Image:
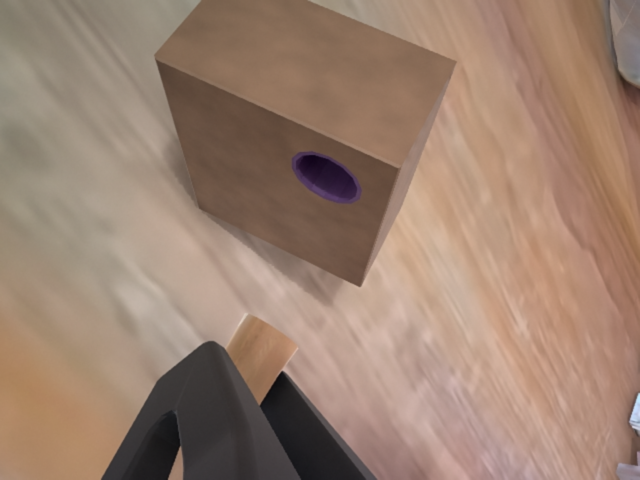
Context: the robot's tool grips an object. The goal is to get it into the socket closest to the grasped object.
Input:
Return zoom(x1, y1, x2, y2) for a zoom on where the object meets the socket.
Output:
zoom(200, 110, 510, 420)
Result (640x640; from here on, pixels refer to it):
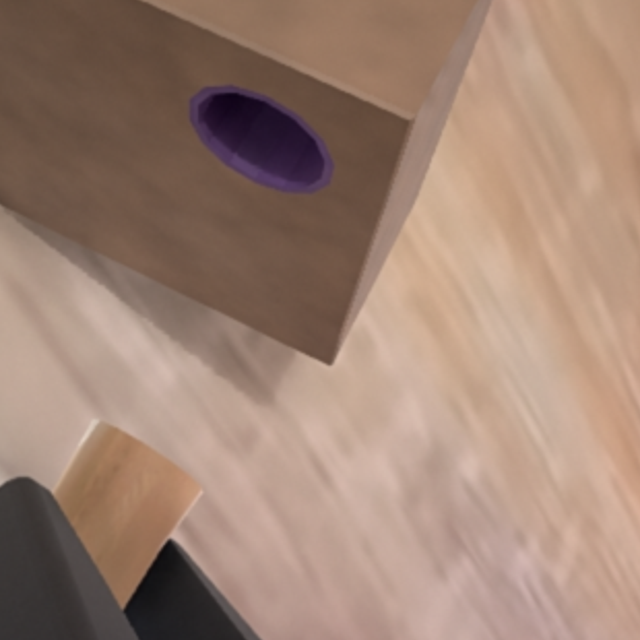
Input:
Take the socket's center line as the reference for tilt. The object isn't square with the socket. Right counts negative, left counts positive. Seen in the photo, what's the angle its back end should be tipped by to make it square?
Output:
-3°
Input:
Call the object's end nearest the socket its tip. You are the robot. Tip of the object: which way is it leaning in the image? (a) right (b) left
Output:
a
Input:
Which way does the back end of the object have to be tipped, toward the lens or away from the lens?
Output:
Toward the lens
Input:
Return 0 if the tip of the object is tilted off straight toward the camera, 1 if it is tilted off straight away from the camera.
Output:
0
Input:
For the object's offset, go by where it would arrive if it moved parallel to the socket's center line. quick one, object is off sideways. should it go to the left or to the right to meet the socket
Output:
to the left
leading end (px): (148, 455)
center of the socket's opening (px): (260, 141)
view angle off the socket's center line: 60°
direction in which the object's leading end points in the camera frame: [0.53, -0.80, 0.29]
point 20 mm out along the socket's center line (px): (166, 297)
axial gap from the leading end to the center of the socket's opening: 34.3 mm
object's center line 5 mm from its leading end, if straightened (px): (120, 503)
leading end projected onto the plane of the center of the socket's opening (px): (310, 169)
